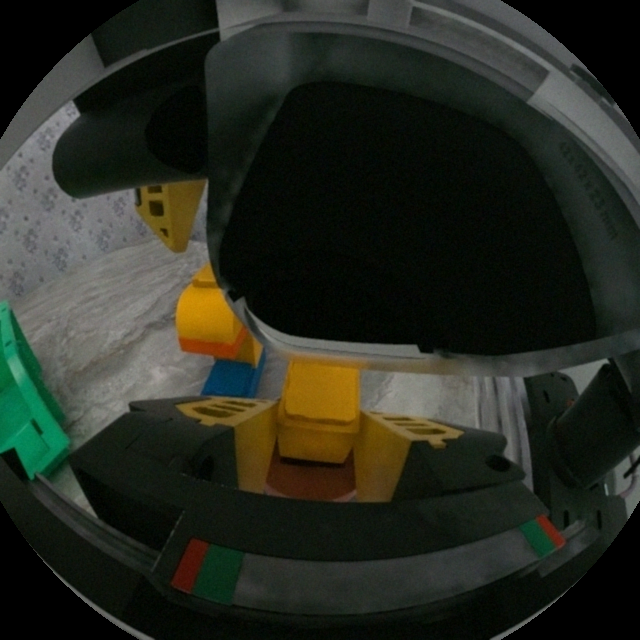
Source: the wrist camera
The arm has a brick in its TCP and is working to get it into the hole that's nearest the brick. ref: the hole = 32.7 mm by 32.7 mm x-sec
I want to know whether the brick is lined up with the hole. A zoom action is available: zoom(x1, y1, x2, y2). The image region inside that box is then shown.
zoom(260, 360, 410, 510)
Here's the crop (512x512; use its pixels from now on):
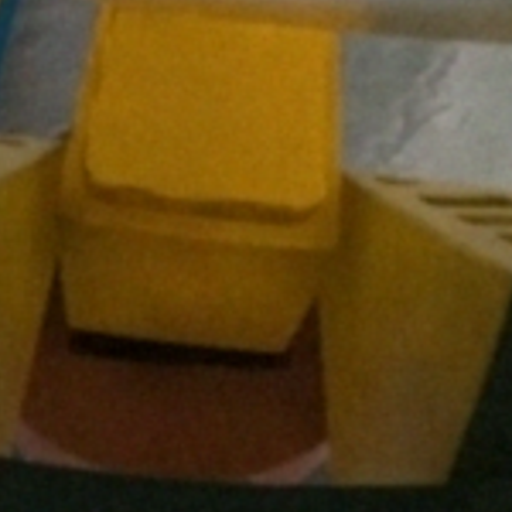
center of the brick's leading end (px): (187, 248)
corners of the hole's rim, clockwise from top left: (91, 180), (283, 194), (289, 368), (67, 354)
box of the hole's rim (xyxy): [67, 180, 289, 368]
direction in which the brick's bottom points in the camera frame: [-0.08, 0.76, 0.65]
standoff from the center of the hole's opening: 4.2 mm
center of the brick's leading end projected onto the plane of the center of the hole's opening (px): (185, 261)
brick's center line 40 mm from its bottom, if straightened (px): (209, 79)

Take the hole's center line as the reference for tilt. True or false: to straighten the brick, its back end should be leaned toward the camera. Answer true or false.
false

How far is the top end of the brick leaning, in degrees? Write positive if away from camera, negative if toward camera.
-7°

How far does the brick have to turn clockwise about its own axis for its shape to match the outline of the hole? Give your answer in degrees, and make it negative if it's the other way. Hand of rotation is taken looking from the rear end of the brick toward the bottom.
-3

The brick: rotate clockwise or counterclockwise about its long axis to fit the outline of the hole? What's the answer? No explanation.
counterclockwise

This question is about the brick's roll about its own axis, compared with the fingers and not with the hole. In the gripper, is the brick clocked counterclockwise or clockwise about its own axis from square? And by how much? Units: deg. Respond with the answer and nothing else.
clockwise, 1°
